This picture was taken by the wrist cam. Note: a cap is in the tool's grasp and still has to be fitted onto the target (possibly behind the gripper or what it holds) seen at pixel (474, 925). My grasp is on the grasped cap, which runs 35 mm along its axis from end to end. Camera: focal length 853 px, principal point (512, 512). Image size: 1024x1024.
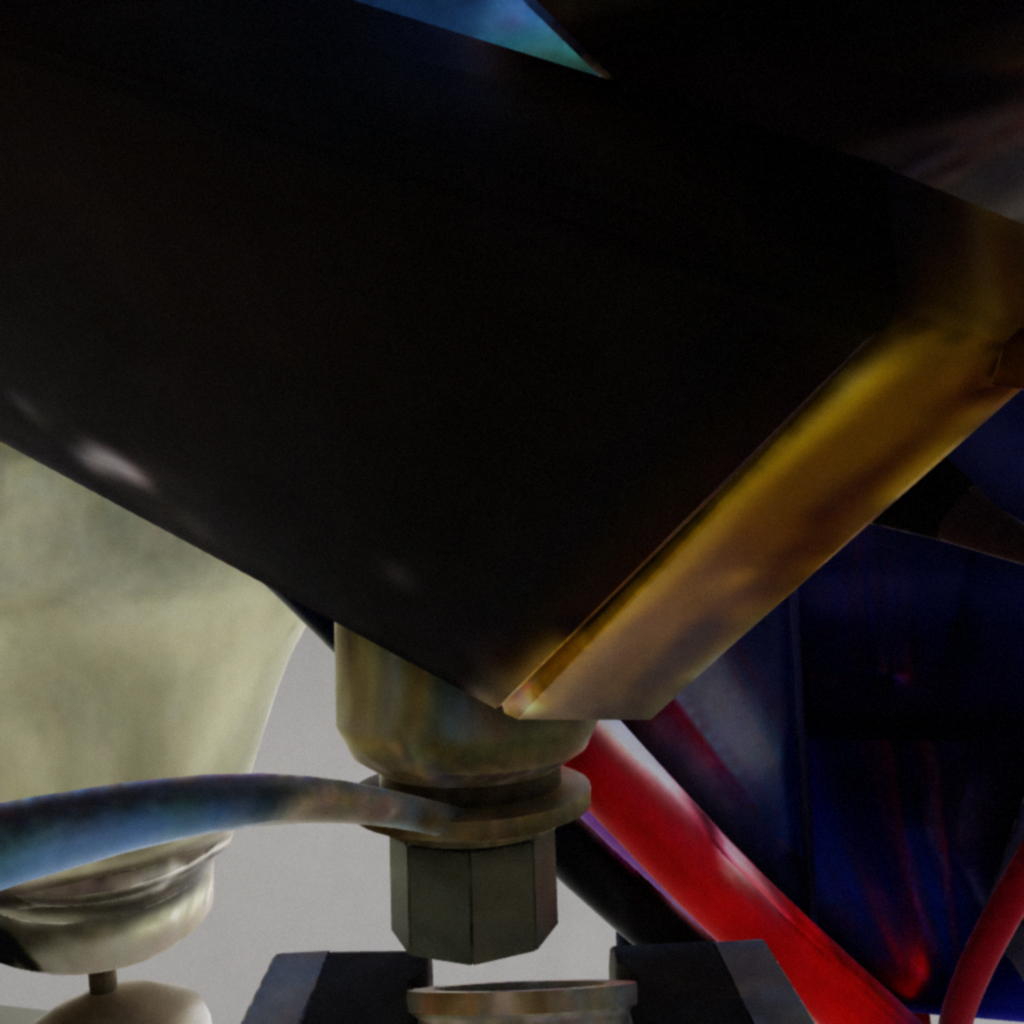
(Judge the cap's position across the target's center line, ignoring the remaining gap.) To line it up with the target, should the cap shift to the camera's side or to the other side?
the camera's side

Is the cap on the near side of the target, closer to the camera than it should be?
No

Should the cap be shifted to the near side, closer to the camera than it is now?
Yes

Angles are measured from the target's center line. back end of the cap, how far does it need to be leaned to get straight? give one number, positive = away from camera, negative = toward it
+23°

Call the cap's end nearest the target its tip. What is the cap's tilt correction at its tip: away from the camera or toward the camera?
The tip needs 23° toward the camera.

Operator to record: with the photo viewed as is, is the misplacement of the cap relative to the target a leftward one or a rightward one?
Rightward

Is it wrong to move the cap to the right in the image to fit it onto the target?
Yes
